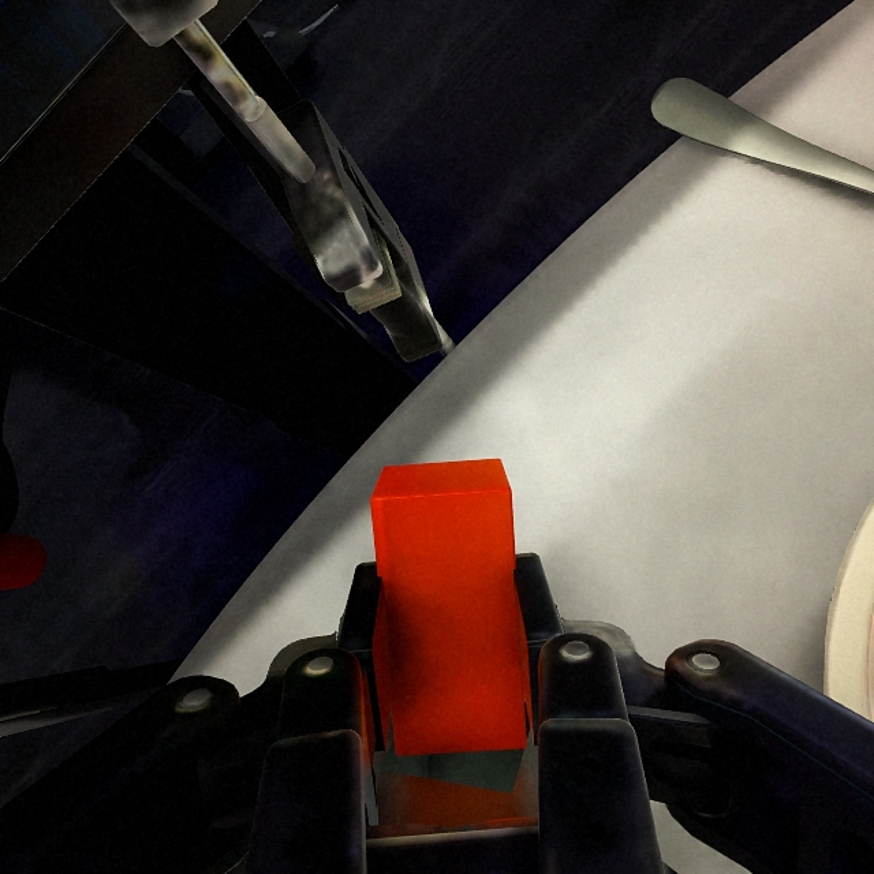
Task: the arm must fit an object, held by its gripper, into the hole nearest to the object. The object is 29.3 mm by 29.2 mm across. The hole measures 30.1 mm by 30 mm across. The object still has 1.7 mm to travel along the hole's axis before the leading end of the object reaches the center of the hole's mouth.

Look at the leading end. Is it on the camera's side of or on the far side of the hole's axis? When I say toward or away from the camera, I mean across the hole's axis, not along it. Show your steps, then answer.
Leading end at (460, 714), hole at (462, 734)
Gap along the axis ≈ 1.7 mm
Pushed straight in, it lands at (460, 720)
Its miss has a component of 13.9 px away from the camera
Scale that way ≈ 2.82 px/mm
Offset = 13.9 / 2.82 = 4.9 mm
So: Far side

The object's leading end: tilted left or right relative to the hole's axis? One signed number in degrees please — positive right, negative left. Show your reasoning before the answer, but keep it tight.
Leading end at (460, 714)
50 mm back along its center line: (444, 515)
If it were straight, that would be at (447, 521)
The difference has a component of 2.4 px left
At about 4.45 px/mm, that's 2.4 / 4.45 = 0.5 mm
Its rear end leans asin(0.5 / 50) = 1° that way, so its leading end points right
So: 1

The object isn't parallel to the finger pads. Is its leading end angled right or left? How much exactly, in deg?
Left, 1°

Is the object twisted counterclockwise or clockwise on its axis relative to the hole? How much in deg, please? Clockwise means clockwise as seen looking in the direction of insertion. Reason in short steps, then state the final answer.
Across its leading end, its midline runs from (400, 718) to (520, 711)
Matched to the hole, that would run from (403, 708) to (519, 722)
So it's rolled about 17° counterclockwise
So: Counterclockwise, 17°

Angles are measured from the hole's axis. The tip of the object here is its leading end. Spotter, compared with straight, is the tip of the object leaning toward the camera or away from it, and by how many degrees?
Toward the camera, 4°

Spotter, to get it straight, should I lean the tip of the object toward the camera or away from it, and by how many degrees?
Away from the camera, 4°

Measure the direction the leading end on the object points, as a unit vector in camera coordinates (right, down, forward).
[0.08, 0.98, 0.19]
